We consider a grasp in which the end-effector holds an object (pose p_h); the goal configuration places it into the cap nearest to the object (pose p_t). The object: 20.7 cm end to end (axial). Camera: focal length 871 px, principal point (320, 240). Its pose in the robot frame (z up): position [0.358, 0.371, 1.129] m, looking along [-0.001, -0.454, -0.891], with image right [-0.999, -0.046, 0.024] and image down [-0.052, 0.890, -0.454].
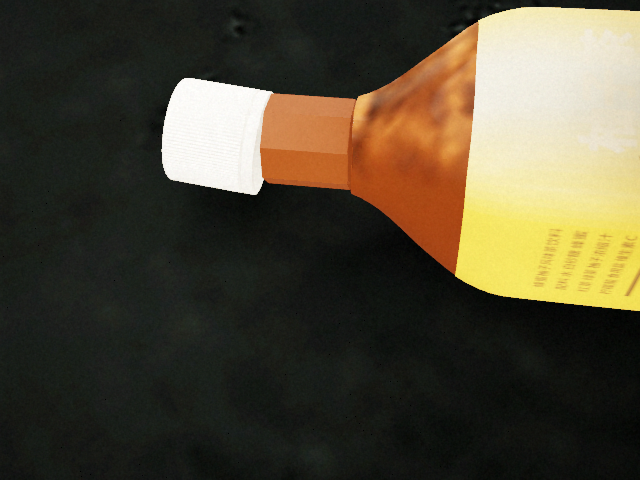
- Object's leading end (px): (269, 138)
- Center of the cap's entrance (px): (264, 143)
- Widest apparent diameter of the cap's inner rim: 89 px
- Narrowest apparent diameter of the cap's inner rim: 14 px
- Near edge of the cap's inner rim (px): (256, 142)
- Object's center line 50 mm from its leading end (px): (464, 153)
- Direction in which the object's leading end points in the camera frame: [-0.99, -0.09, 0.14]
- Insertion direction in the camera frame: [-0.98, -0.18, 0.08]
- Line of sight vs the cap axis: 81°
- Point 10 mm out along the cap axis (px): (299, 150)
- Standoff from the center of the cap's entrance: 4.2 mm
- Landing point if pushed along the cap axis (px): (253, 136)
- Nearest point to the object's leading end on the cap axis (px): (278, 146)
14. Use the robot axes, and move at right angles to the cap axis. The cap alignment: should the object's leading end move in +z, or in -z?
-z
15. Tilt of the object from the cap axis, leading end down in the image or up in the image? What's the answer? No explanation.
Down
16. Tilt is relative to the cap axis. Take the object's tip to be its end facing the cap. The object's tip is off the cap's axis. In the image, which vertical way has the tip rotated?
Down
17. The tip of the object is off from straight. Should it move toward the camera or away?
toward
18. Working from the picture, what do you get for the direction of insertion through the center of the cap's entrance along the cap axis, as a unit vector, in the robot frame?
[0.99, -0.15, -0.01]
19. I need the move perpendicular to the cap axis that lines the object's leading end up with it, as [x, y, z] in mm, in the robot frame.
[-1.5, -8.2, -16.1]
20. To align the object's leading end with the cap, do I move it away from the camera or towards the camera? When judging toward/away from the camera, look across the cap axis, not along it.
Away
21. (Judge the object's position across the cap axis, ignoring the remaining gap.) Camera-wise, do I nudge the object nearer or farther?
farther
